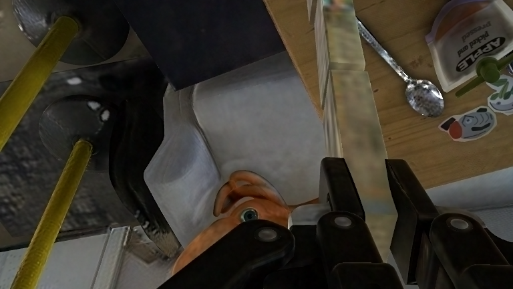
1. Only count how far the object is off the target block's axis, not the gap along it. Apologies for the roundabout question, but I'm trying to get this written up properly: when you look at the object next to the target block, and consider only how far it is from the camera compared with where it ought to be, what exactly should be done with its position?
Move it farther from the camera
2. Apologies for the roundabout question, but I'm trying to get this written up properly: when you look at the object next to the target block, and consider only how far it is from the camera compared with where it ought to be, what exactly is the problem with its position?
It's too close to the camera
